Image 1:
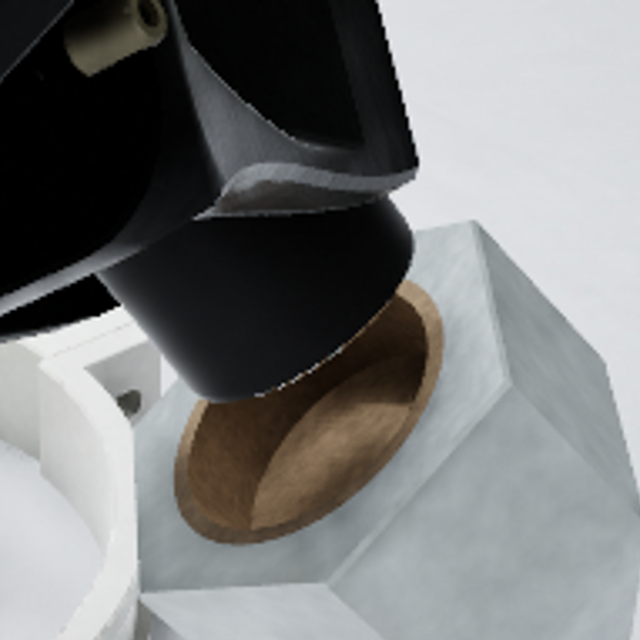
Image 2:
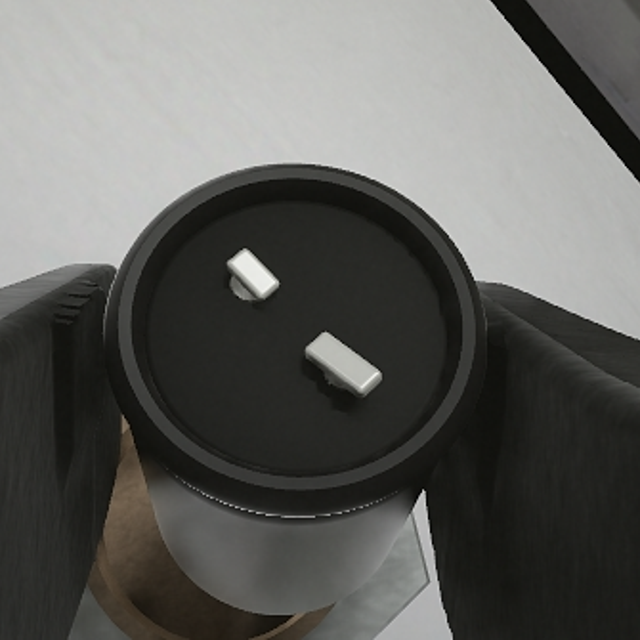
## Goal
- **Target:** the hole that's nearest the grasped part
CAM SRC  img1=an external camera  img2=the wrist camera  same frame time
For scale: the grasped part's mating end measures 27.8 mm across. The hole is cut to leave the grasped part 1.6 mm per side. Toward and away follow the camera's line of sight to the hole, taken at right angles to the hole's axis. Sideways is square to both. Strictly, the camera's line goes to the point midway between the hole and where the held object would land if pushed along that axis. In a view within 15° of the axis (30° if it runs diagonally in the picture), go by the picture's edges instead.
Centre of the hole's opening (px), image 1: [304, 407]
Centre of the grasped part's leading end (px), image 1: [304, 314]
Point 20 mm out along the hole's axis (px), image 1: [186, 293]
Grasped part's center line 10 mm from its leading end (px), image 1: [248, 242]
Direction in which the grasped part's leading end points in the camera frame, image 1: [0.60, 0.71, 0.37]
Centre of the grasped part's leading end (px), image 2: [279, 490]
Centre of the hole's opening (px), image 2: [219, 514]
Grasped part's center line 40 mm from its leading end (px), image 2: [295, 340]
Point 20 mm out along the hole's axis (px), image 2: [213, 501]
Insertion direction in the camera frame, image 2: [-0.04, 0.27, 0.96]
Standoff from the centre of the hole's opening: 9.8 mm
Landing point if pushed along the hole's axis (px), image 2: [276, 497]
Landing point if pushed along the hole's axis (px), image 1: [360, 370]
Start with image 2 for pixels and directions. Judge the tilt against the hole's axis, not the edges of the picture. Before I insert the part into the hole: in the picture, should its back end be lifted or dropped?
Dropped
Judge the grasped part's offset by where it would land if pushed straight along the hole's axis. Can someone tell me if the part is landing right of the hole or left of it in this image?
It's landing right of it.
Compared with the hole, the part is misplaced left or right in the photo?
Right
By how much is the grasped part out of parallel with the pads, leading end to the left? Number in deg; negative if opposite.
0.0
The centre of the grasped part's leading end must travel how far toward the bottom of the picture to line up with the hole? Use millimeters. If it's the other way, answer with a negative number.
2.0
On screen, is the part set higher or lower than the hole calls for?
higher
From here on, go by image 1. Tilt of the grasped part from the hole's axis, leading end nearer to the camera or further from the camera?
Nearer
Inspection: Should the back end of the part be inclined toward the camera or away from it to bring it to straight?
The back end should be inclined 9.5° toward the camera.
